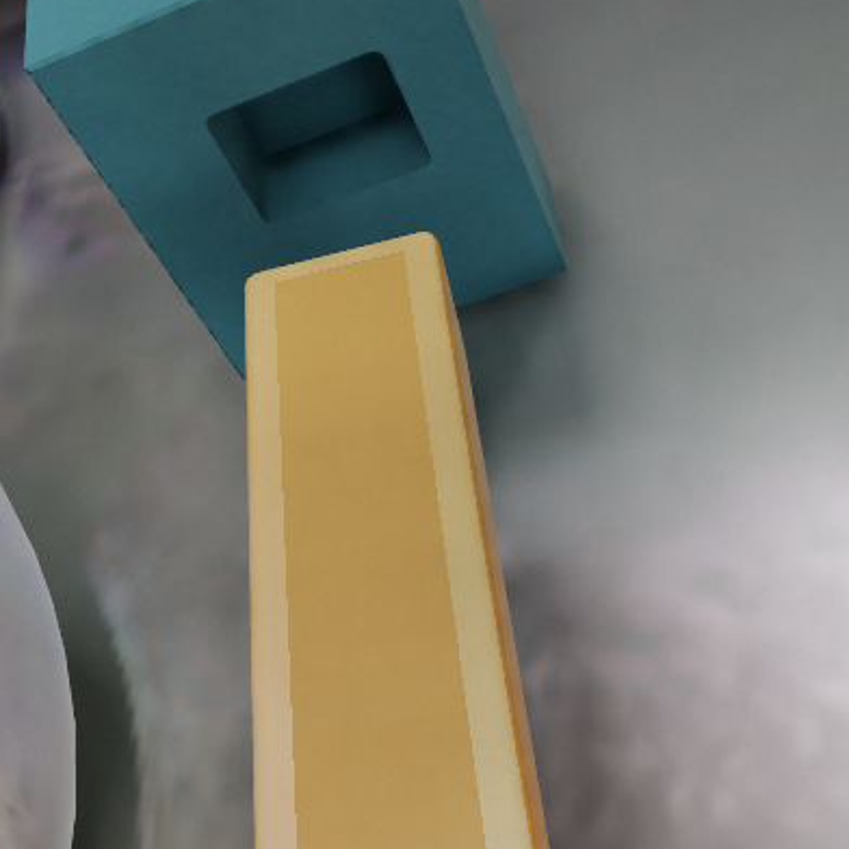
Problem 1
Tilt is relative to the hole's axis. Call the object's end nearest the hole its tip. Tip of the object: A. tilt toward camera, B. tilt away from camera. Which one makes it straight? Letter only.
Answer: A
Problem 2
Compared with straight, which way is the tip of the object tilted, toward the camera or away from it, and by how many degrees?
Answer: Away from the camera, 11°
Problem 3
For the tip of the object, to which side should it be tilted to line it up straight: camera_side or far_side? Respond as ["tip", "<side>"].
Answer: ["tip", "camera_side"]
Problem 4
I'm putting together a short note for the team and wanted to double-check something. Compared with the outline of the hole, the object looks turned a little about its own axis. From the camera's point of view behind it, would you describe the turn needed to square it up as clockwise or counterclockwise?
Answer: Counterclockwise
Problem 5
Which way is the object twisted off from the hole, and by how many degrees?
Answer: Clockwise, 9°
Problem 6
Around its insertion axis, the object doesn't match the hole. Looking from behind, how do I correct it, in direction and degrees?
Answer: Counter-clockwise by 9°
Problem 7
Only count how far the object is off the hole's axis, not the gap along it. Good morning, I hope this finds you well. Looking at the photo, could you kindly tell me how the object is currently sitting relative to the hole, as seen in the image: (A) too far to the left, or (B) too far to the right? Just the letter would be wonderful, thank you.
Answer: B
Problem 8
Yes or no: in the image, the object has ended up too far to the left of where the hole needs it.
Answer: No
